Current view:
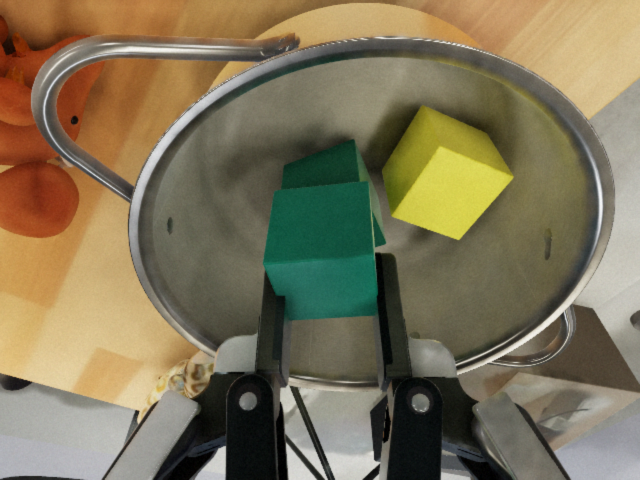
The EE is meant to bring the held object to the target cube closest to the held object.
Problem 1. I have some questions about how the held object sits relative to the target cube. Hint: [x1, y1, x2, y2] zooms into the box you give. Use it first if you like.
[190, 90, 430, 330]
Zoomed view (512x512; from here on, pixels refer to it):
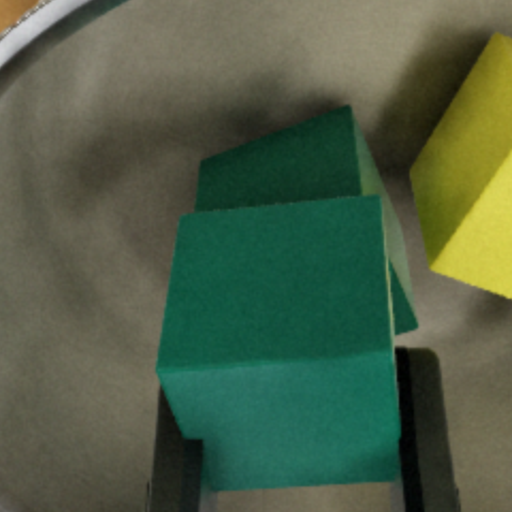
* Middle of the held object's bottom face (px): x=293, y=274
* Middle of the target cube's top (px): x=307, y=295
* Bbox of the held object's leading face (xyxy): [178, 191, 394, 342]
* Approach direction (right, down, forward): [0.00, -0.67, 0.74]
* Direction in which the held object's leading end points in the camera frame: [0.03, -0.75, 0.67]
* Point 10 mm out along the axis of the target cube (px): x=309, y=337
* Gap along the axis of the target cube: 3.3 mm
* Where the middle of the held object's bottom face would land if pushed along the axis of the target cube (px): x=292, y=260
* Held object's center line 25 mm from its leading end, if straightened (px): x=295, y=391

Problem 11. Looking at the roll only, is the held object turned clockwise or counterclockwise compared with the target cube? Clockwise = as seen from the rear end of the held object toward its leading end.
Clockwise

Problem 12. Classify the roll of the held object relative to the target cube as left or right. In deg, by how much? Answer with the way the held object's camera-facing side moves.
Right, 14 deg

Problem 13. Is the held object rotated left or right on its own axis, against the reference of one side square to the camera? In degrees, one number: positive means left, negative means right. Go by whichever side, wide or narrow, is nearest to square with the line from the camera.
10

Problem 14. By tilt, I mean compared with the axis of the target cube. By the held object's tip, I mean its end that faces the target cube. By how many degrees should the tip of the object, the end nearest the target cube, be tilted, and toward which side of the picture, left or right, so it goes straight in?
2° to the left

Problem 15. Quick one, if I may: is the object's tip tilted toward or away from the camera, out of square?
Toward

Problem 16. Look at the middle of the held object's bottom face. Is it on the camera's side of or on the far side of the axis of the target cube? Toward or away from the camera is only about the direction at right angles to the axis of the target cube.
Camera's side

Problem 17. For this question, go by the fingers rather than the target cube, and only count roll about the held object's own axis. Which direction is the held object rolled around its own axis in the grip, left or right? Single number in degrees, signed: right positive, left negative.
-7
